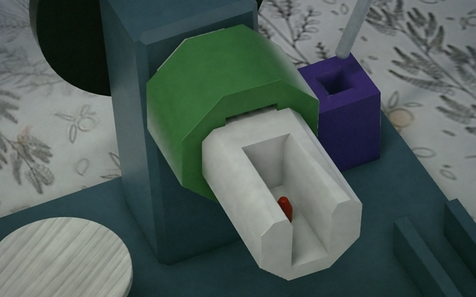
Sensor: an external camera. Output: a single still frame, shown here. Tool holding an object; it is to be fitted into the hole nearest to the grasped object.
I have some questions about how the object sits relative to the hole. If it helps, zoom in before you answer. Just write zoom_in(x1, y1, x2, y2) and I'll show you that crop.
zoom_in(270, 0, 430, 160)
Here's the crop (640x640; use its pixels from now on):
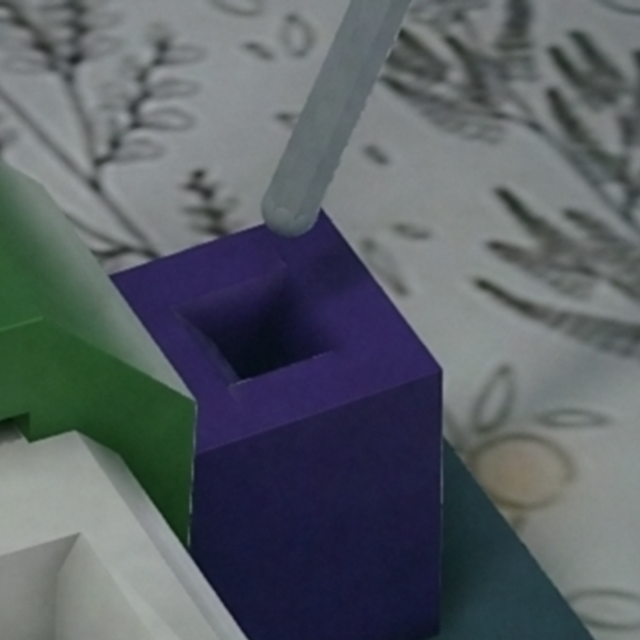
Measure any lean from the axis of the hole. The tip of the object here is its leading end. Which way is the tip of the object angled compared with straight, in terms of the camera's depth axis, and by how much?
Toward the camera, 12.1°
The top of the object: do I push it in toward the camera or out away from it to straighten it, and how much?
In toward the camera, 12.1 degrees
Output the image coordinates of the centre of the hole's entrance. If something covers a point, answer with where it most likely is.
(257, 326)
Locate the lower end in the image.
(279, 231)
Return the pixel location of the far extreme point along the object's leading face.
(277, 217)
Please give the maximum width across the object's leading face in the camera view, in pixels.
52
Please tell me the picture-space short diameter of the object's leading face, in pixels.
24
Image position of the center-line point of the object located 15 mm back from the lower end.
(338, 98)
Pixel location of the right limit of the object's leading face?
(303, 239)
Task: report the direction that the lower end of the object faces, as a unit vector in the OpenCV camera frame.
[-0.33, 0.79, 0.52]
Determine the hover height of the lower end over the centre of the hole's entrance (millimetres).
12
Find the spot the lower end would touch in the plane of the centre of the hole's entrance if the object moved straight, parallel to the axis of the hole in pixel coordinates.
(279, 328)
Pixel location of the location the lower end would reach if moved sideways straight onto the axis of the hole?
(256, 229)
